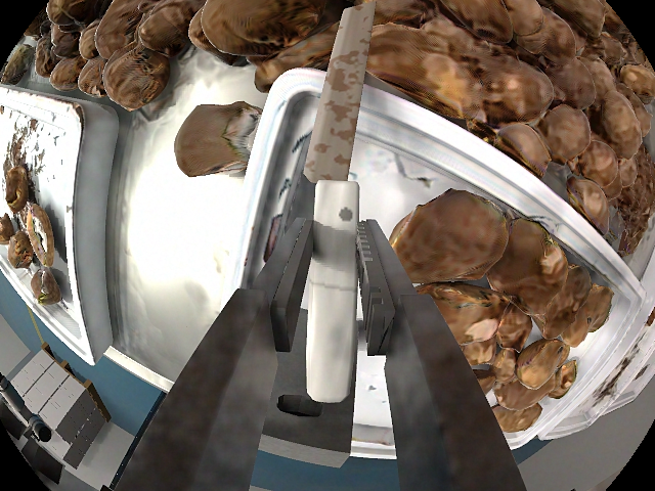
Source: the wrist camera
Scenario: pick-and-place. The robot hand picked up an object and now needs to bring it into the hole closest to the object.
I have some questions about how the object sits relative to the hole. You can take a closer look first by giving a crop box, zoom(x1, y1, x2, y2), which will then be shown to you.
zoom(220, 210, 460, 450)
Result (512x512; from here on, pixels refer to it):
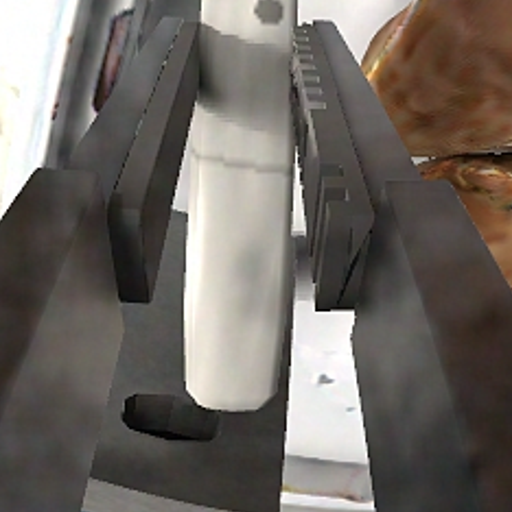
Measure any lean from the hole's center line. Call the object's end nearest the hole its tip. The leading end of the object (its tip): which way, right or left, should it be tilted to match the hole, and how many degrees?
Left, 11°
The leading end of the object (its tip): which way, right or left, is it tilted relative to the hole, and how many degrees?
Right, 11°
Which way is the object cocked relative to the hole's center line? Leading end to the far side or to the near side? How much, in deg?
14 degrees to the near side
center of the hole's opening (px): [172, 417]
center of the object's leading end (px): [230, 405]
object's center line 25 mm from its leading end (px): [236, 313]
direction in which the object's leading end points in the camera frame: [-0.05, 0.99, 0.10]
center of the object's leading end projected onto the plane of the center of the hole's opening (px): [222, 424]
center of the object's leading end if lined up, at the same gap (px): [177, 398]
